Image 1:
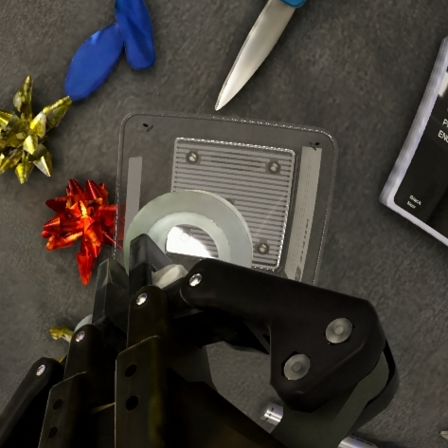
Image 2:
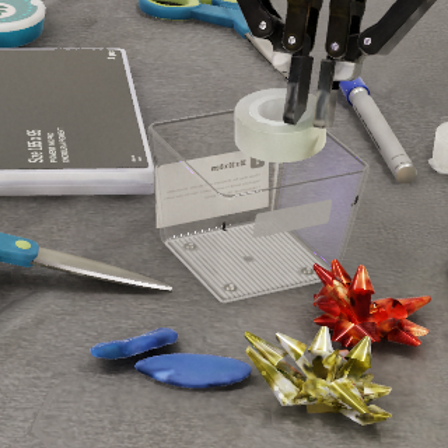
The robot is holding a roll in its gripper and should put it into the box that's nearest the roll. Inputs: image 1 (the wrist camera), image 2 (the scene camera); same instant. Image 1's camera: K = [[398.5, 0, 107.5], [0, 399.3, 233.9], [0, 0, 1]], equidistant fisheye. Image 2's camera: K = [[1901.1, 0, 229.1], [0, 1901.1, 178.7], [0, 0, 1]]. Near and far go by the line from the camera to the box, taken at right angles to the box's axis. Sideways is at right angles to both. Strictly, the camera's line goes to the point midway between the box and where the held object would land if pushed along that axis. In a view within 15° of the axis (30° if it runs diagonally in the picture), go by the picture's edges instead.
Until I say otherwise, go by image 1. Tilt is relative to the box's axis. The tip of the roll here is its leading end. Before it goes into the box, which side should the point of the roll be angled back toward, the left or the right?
It should be angled back toward the left.
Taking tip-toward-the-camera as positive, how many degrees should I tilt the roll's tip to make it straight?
5 degrees
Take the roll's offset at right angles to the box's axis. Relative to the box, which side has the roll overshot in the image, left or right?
Left
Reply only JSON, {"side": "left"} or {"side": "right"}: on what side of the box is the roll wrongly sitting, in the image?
{"side": "left"}
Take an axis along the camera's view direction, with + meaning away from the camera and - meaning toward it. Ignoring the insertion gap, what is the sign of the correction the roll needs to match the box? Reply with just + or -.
-
